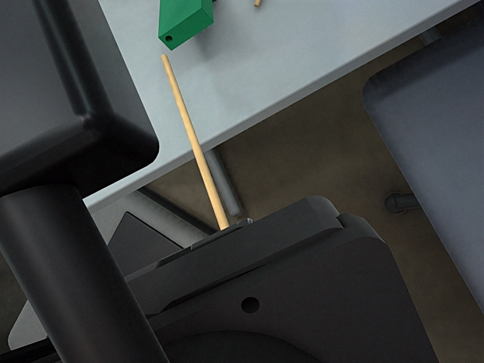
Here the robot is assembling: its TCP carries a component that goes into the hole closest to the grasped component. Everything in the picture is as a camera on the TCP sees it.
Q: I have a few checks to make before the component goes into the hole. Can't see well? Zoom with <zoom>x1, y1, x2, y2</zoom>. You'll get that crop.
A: <zoom>120, 0, 220, 100</zoom>
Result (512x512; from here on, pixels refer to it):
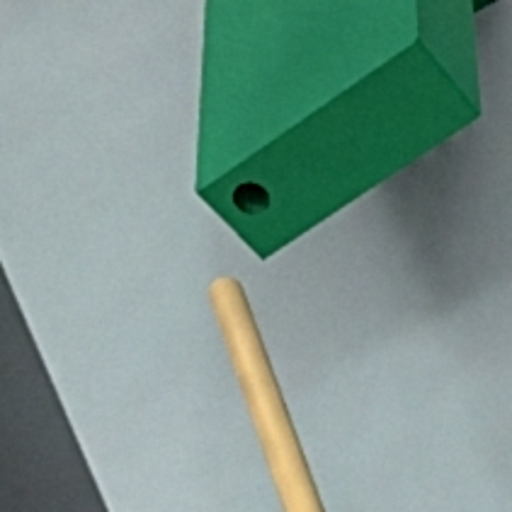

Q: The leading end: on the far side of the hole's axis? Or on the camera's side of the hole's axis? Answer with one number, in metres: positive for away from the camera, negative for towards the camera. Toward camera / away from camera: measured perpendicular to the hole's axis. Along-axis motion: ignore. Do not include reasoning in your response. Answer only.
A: -0.0078

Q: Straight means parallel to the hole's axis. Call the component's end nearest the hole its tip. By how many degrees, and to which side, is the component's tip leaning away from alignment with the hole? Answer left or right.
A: 14 degrees, left

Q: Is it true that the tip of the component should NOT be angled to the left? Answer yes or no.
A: yes

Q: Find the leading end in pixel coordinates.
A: [225, 290]

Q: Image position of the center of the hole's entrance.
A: [251, 198]

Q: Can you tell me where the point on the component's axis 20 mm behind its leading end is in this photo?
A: [258, 382]

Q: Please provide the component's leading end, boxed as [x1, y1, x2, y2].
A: [208, 275, 242, 304]

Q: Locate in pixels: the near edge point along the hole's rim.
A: [251, 182]

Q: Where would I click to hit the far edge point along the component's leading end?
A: [225, 305]

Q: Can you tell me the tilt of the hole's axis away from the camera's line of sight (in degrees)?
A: 35

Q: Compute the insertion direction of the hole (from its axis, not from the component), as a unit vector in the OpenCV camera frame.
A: [-0.09, -0.82, 0.56]

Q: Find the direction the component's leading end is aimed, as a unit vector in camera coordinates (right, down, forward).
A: [-0.33, -0.78, 0.53]

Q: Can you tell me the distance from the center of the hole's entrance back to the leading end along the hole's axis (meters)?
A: 0.0323

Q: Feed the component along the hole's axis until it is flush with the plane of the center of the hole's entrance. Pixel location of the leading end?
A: [230, 150]
